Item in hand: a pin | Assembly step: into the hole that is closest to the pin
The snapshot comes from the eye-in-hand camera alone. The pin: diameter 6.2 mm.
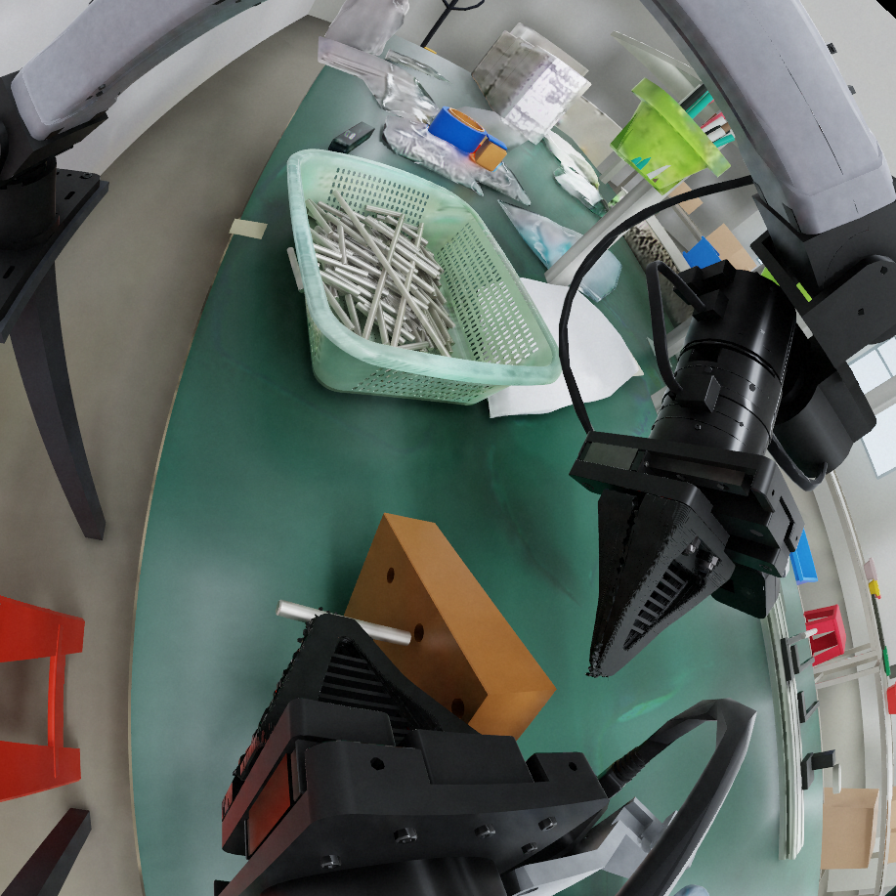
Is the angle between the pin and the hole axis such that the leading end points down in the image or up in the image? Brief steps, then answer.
Leading end at (408, 639)
50 mm back along its center line: (290, 610)
If it were straight, that would be at (287, 628)
The difference has a component of 17.8 px up in the image
At about 2.71 px/mm, that's 17.8 / 2.71 = 6.6 mm
Its tail end leans asin(6.6 / 50) = 8° that way, so its leading end points down in the image
Answer: down
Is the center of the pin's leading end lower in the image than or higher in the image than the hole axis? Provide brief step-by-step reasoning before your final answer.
Leading end at (408, 639), hole at (418, 632)
Gap along the axis ≈ 3.7 mm
Pushed straight in, it lands at (416, 639)
Its miss has a component of 6.7 px down in the image
Scale that way ≈ 2.41 px/mm
Offset = 6.7 / 2.41 = 2.8 mm
Answer: lower
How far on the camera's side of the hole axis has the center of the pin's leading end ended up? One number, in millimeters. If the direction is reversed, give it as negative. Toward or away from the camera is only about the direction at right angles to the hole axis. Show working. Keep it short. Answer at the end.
Leading end at (408, 639), hole at (418, 632)
Gap along the axis ≈ 3.7 mm
Pushed straight in, it lands at (416, 639)
Its miss has a component of 2.2 px farther from the camera
Scale that way ≈ 1.2 px/mm
Offset = 2.2 / 1.2 = 1.8 mm
Answer: -1.8
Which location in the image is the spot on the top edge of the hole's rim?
(419, 623)
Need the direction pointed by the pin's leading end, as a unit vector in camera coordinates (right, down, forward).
[0.84, 0.33, 0.43]
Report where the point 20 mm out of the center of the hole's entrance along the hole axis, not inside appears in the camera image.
(373, 629)
